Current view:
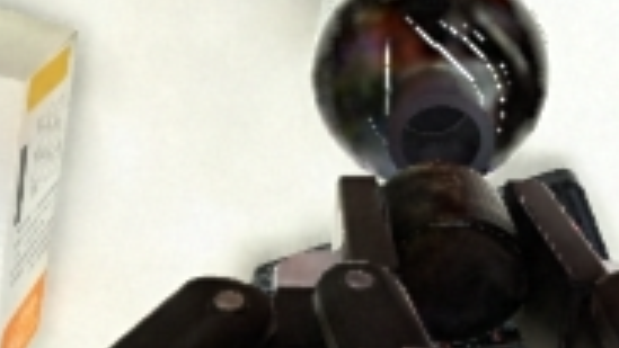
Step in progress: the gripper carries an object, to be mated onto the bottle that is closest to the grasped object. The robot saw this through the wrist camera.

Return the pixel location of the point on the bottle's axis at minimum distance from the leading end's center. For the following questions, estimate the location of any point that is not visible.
[448, 187]
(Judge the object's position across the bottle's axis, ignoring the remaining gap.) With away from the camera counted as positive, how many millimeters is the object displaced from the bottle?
7.0 mm
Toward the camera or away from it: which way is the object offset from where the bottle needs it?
Away
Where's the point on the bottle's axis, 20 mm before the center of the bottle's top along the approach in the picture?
[448, 186]
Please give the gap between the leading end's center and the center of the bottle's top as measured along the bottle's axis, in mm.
20.6
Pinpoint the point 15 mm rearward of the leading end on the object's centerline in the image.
[447, 267]
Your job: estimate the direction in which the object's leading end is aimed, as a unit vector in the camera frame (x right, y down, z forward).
[0.03, -0.41, 0.91]
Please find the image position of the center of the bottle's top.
[440, 141]
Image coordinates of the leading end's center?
[433, 222]
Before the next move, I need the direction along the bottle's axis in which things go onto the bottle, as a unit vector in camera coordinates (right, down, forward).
[0.14, -0.38, 0.92]
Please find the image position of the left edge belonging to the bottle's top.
[387, 149]
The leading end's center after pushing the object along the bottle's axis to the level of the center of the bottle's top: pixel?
[426, 173]
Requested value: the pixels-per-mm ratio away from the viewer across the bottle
4.3
